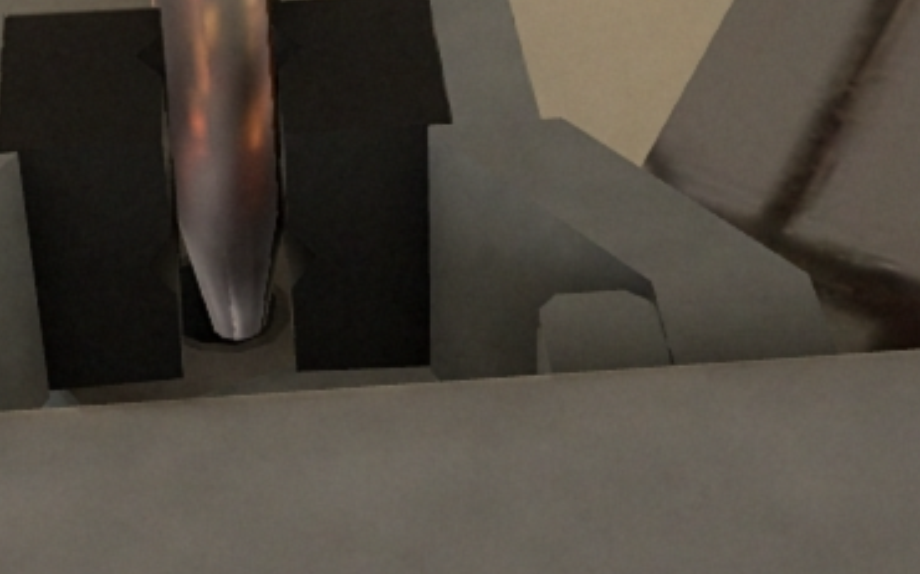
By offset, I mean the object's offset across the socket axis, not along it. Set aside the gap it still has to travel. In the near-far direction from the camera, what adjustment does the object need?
Move it farther from the camera.
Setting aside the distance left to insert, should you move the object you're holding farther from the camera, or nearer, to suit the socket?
Farther
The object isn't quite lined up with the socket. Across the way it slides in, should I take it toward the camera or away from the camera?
away
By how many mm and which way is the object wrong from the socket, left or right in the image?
2 mm right
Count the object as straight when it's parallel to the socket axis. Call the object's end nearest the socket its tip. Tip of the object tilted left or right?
Right
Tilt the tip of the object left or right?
Left
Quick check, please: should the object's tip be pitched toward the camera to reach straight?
No
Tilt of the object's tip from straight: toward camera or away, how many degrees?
Toward, 3°
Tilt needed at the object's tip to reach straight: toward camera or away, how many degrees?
Away, 3°
